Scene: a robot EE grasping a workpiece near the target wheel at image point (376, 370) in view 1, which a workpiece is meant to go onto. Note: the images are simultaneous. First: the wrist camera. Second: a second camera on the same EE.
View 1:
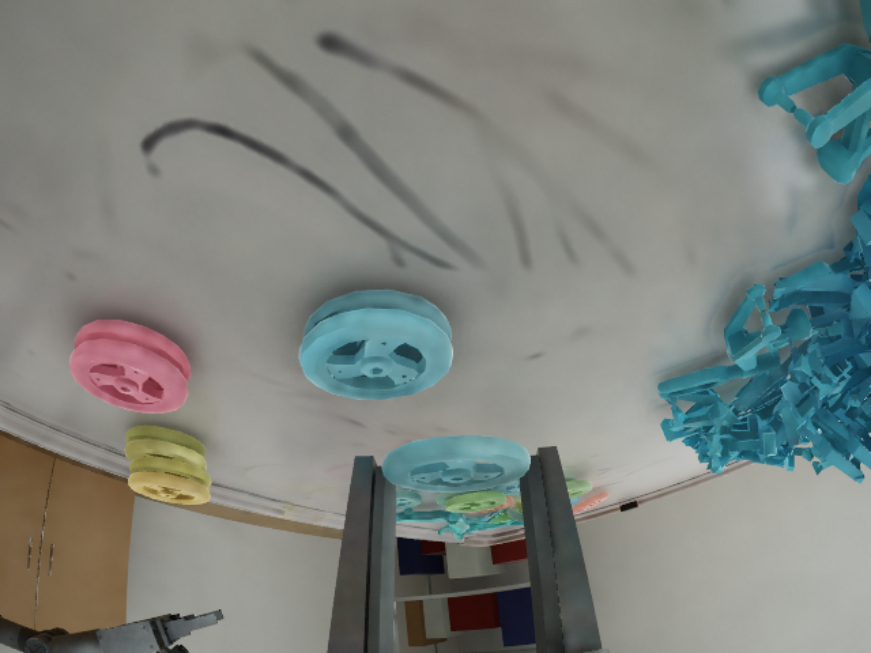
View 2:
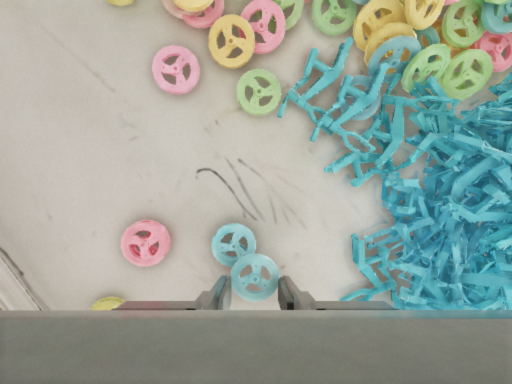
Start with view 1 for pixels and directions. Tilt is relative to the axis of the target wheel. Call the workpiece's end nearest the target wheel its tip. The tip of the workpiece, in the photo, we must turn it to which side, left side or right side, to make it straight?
left
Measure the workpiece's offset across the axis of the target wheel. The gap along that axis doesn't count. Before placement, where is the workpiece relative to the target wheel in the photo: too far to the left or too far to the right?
It's too far to the right.
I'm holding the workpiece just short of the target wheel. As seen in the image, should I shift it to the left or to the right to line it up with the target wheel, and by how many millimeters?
To the left, 14.6 mm
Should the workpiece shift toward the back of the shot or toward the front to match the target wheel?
Toward the front
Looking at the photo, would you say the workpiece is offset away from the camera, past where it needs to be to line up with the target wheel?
Yes
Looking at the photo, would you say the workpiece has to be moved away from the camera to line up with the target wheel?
No
